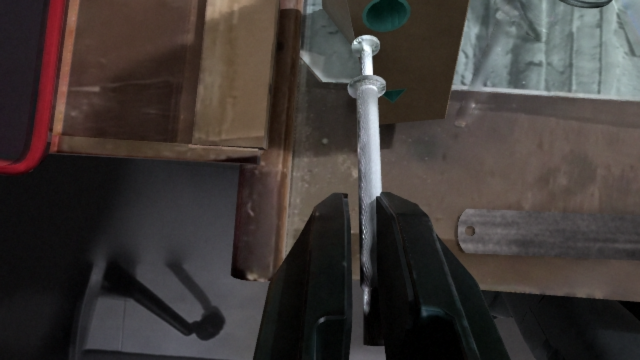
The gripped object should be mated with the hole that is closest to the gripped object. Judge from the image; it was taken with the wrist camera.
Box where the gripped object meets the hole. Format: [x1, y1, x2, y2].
[240, 0, 460, 220]
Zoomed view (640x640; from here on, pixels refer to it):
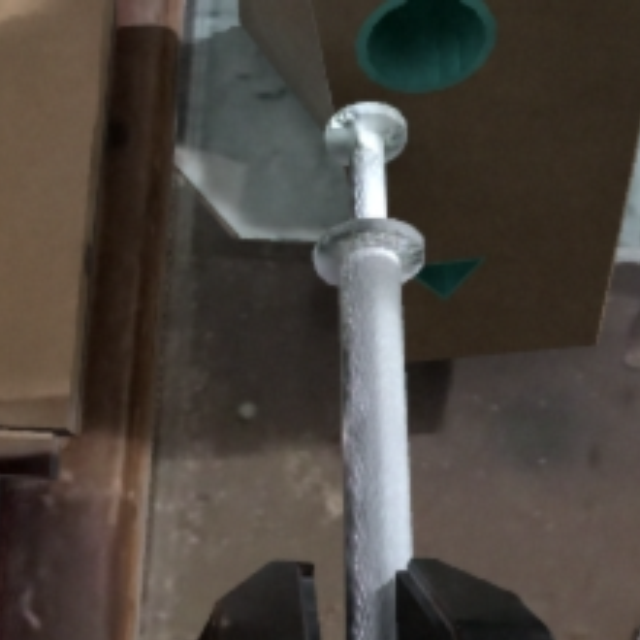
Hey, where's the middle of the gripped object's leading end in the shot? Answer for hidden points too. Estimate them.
(365, 131)
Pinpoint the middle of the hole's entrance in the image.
(425, 43)
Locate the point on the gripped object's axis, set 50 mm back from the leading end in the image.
(376, 512)
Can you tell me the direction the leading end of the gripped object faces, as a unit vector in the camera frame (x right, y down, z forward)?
[0.02, -0.95, 0.33]
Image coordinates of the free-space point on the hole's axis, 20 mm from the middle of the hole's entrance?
(432, 176)
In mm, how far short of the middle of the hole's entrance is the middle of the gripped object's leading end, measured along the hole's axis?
12.7 mm
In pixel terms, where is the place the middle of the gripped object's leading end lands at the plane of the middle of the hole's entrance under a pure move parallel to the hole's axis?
(363, 48)
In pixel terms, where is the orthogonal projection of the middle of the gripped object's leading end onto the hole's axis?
(429, 126)
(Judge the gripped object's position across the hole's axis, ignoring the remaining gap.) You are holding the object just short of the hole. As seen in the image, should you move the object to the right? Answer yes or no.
Yes
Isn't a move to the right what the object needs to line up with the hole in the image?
Yes
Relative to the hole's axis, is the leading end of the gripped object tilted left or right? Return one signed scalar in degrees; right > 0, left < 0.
0
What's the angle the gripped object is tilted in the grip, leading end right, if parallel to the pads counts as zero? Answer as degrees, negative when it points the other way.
-1
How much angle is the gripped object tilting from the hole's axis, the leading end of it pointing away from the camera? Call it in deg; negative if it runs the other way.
1
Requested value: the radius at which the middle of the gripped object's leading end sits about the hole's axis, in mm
7.8 mm
